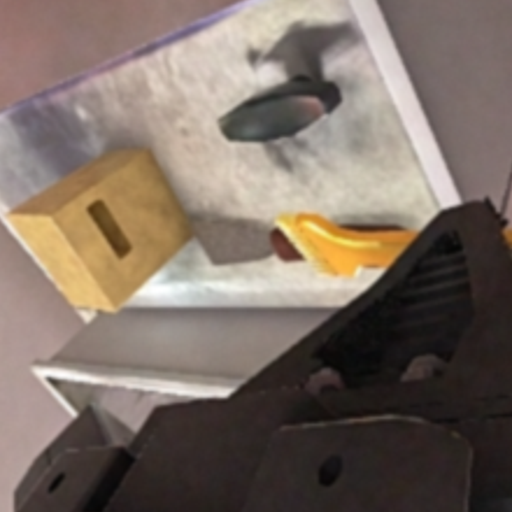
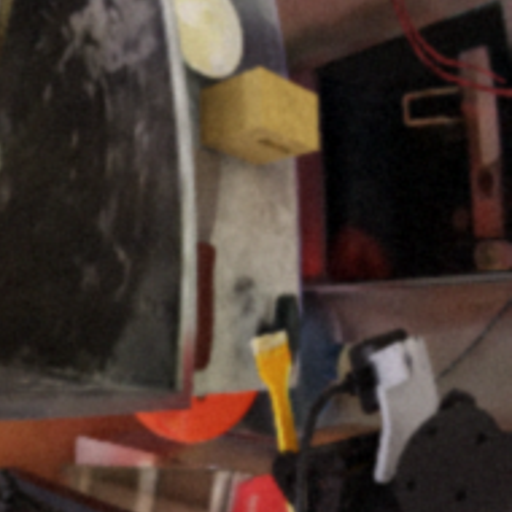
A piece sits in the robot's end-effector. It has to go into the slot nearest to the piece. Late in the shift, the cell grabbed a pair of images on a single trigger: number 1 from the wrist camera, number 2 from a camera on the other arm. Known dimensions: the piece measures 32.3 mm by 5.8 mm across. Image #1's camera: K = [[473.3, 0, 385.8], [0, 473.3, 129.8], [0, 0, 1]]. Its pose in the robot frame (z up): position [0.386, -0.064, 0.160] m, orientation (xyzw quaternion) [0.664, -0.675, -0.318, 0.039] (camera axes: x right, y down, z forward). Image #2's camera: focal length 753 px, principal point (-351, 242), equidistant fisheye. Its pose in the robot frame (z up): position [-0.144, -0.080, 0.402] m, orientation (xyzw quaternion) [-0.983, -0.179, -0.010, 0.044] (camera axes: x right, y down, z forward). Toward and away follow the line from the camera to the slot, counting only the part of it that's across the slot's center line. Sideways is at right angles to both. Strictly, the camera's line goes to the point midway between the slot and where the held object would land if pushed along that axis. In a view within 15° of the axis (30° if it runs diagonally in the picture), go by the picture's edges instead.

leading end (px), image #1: (301, 244)
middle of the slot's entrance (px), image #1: (110, 229)
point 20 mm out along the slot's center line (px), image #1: (134, 230)
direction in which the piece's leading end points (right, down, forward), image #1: [-0.66, 0.15, 0.74]
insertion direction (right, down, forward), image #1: [-0.89, 0.07, 0.46]
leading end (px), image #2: (267, 335)
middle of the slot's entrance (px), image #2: (276, 146)
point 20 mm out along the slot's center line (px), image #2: (277, 174)
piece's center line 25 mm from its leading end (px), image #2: (275, 372)
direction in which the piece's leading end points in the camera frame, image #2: [-0.08, -0.94, 0.34]
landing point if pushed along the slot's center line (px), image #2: (277, 145)
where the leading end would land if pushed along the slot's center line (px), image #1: (108, 234)
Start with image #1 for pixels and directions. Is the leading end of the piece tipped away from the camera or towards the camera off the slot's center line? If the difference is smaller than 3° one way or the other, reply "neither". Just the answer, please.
away
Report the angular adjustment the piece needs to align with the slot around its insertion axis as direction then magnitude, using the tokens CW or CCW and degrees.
CW 6
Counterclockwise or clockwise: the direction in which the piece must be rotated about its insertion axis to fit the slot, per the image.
clockwise
